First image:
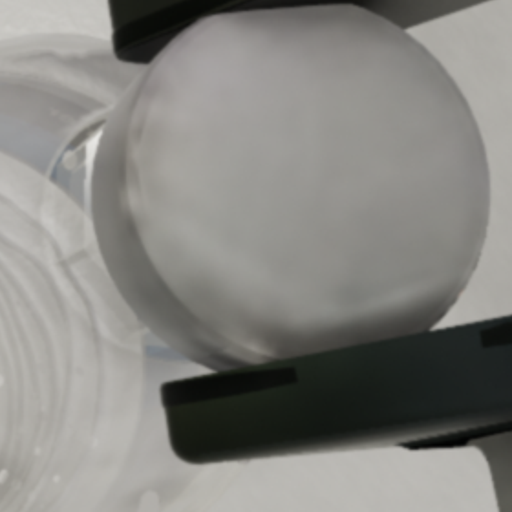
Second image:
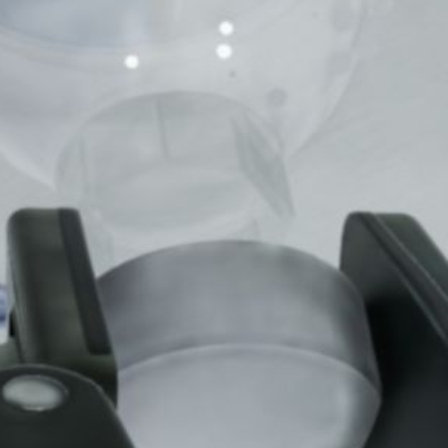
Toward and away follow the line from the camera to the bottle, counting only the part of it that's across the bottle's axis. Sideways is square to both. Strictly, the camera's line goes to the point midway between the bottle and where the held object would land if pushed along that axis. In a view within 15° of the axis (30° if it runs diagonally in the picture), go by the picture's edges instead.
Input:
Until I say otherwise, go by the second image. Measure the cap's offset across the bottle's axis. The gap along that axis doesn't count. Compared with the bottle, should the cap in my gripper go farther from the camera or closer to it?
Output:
It should go closer to the camera.
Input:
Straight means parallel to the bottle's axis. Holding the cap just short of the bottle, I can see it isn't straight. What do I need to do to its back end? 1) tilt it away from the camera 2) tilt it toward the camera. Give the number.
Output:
2
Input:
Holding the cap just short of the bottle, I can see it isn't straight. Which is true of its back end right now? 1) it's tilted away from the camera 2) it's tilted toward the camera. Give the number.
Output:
1
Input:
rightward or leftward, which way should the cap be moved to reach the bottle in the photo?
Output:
leftward
